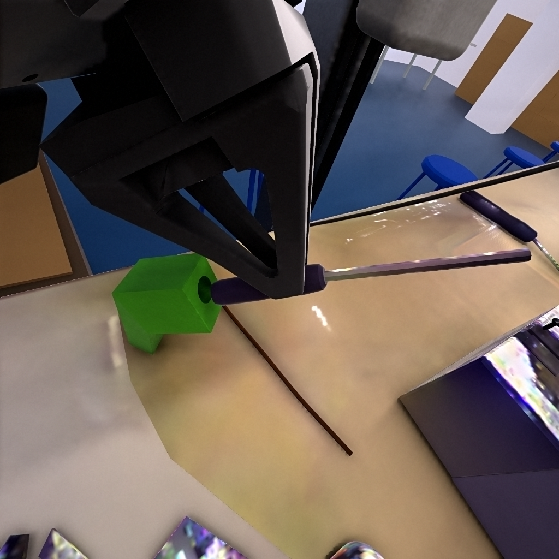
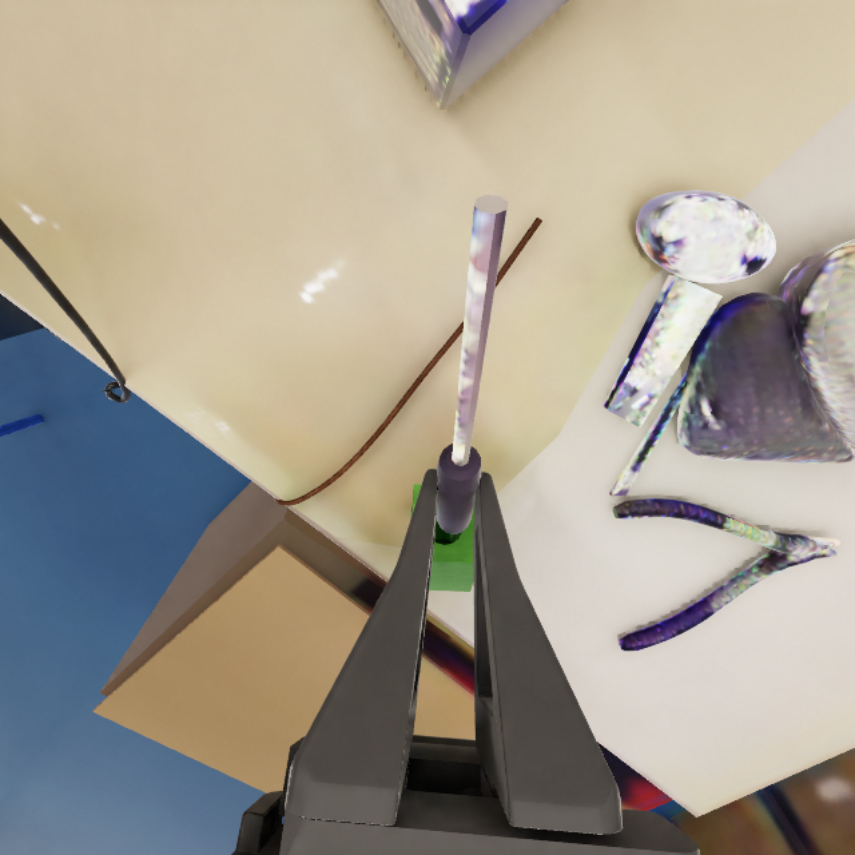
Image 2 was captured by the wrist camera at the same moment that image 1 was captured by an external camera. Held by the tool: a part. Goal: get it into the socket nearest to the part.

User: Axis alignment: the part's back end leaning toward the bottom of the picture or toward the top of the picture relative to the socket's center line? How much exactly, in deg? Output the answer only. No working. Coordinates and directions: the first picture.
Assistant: 4° up
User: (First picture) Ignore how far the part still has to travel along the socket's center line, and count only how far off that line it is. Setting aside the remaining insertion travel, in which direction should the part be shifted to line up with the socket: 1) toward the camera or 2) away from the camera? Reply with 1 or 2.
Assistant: 2
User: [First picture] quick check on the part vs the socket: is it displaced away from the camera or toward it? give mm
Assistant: toward the camera, 2 mm
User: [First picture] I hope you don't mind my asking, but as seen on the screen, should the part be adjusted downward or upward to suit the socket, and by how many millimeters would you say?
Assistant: Upward, 2 mm
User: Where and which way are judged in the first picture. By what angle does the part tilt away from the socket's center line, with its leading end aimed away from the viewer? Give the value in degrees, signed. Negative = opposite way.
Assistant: 3
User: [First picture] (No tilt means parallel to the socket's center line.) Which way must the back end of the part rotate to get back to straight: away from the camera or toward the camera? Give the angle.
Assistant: Away from the camera, 3°
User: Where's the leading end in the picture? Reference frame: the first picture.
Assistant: (215, 293)
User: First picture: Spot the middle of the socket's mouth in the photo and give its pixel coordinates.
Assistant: (205, 289)
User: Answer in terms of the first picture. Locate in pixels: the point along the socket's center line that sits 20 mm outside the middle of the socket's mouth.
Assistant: (241, 287)
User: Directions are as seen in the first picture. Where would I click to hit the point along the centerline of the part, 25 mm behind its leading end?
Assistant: (260, 287)
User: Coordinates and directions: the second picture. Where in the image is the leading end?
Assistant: (453, 520)
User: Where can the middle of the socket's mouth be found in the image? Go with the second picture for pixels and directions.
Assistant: (444, 527)
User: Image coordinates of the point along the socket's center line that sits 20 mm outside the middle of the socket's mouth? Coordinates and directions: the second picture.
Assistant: (446, 505)
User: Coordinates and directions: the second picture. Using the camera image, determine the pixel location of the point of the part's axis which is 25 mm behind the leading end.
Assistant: (455, 496)
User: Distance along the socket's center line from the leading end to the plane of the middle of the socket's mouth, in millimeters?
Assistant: 7 mm
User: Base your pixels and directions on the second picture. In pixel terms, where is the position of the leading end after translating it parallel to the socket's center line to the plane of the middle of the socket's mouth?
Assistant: (452, 526)
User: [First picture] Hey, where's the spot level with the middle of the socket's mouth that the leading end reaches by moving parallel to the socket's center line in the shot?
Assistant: (203, 294)
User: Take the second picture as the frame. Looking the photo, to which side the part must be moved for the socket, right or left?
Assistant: Left
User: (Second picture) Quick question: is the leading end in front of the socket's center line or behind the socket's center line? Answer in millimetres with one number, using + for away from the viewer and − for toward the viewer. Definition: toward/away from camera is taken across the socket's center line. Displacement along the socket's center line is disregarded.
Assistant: 0
